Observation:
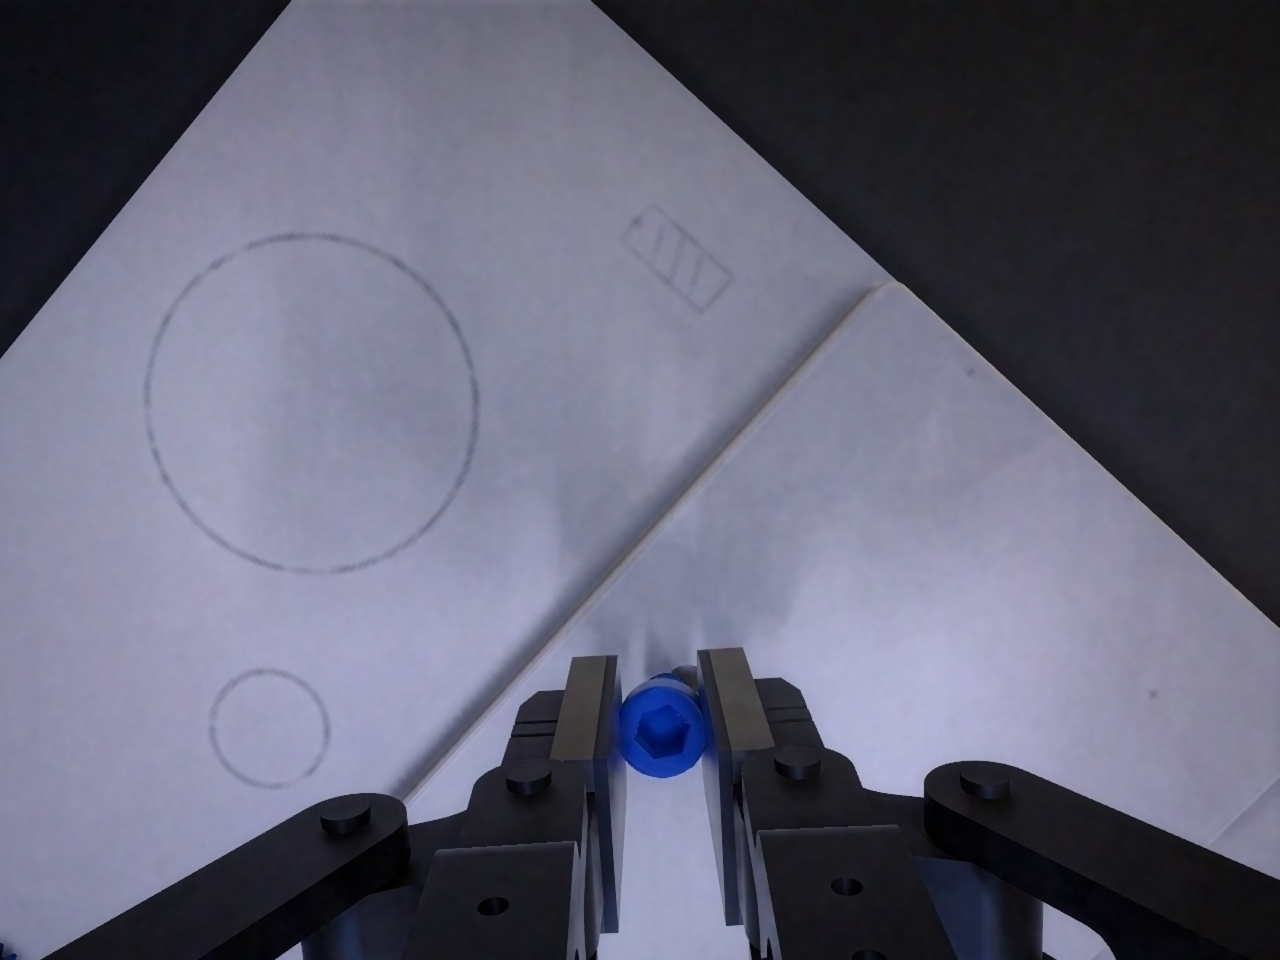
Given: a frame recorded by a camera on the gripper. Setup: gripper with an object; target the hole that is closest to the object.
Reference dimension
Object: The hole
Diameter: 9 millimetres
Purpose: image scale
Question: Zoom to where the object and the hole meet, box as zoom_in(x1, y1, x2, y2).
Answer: zoom_in(580, 640, 740, 800)
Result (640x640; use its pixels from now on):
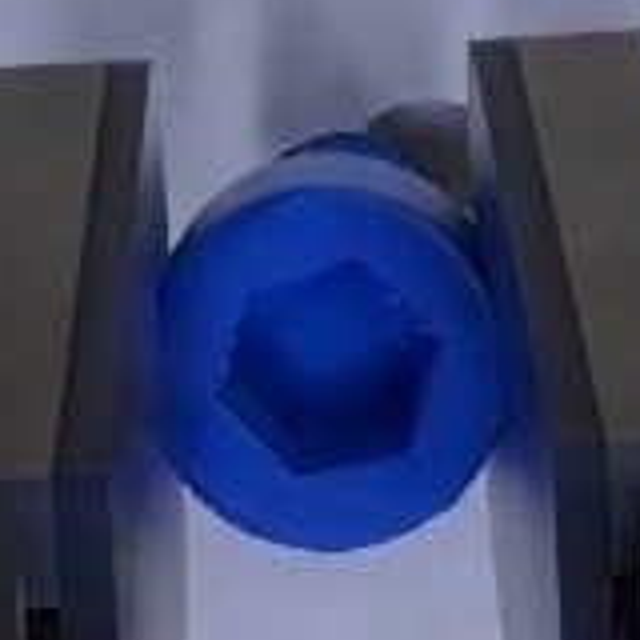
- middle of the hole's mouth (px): (433, 204)
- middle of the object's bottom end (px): (345, 229)
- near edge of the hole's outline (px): (440, 101)
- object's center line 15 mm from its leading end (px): (334, 300)
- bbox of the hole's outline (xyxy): [330, 101, 537, 306]
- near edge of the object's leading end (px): (352, 128)
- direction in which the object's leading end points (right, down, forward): [0.05, 0.03, 1.00]
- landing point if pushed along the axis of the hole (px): (349, 191)
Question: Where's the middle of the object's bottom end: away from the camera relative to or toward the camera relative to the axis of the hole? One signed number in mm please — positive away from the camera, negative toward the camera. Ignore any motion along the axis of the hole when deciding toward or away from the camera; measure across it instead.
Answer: -0.3
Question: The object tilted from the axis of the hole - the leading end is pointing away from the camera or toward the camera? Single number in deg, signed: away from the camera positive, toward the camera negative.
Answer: +6
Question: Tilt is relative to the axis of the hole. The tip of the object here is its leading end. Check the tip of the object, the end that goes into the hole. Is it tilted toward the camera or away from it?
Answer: Away from it
